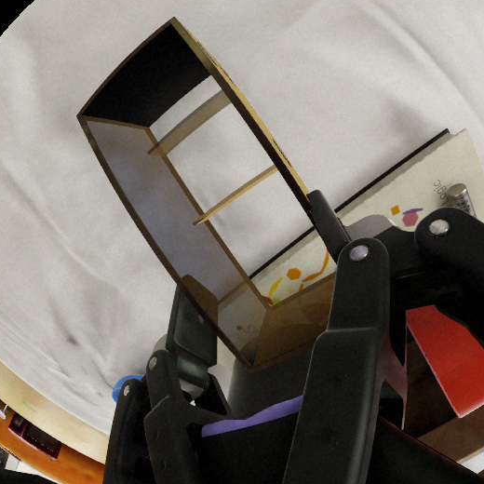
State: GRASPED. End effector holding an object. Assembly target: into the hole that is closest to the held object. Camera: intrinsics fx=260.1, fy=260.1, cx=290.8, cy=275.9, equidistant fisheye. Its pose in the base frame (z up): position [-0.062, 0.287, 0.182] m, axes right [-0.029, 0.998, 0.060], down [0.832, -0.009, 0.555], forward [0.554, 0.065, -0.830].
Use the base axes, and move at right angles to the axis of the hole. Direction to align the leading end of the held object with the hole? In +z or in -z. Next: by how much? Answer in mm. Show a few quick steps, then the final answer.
Move right ≈ 9.8 mm, along [-0.66, 0.75, 0.08]
Move down in the image ≈ 7.0 mm, along [0.05, -0.06, 1.00]
z: 9.8 × 0.08 + 7.0 × 1.0 = 7.8 mm
Final answer: +z, 7.8 mm
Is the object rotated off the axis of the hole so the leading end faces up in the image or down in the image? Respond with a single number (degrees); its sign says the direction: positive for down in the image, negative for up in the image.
15
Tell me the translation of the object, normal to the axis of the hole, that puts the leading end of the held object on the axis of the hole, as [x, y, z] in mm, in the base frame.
[-6.1, 6.9, 7.8]
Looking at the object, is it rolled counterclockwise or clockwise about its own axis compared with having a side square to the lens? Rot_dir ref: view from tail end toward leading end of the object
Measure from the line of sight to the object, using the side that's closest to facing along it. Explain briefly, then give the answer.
Across its leading end, its midline runs from (261, 338) to (362, 286)
Square to the camera, that would run from (260, 346) to (357, 280)
So it's rolled about 17° clockwise
Final answer: Clockwise
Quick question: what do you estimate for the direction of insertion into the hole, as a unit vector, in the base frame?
[0.75, 0.66, 0.00]
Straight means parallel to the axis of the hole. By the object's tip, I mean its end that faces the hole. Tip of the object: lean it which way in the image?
Right
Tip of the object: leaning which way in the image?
Left
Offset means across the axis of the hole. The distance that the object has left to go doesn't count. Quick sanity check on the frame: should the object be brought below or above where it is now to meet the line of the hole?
Below
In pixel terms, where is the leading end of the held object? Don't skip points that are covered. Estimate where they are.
(309, 314)
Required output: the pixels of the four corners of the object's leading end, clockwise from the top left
(269, 312), (353, 266), (375, 316), (250, 374)
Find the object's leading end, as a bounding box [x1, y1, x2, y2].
[250, 266, 375, 374]
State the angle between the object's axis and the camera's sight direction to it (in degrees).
65 deg
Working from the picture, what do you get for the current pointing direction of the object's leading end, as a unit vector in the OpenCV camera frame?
[0.53, 0.80, 0.28]
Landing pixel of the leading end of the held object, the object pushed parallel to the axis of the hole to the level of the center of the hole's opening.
(406, 399)
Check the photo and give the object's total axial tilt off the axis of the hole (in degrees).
16 deg
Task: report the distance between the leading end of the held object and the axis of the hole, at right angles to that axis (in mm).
12.0 mm
